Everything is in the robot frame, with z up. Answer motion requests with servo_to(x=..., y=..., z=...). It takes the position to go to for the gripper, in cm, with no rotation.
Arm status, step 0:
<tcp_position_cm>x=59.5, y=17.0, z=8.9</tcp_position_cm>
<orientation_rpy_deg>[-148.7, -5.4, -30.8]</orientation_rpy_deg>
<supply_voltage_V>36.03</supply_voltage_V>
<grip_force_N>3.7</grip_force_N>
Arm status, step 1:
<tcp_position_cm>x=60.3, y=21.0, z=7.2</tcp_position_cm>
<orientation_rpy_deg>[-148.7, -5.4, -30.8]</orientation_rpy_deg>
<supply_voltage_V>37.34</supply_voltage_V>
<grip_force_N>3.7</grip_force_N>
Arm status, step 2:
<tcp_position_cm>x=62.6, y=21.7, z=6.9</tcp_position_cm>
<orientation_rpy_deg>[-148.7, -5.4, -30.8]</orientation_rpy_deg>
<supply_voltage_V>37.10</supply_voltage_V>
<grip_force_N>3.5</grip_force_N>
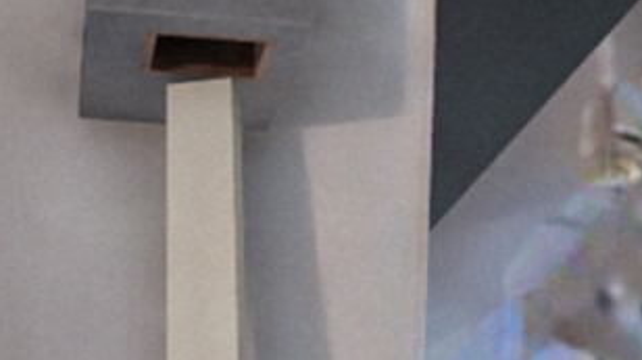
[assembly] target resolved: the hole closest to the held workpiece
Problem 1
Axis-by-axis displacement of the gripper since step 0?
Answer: x=3.1, y=4.7, z=-2.0
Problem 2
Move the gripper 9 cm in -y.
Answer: servo_to(x=62.6, y=12.7, z=6.9)
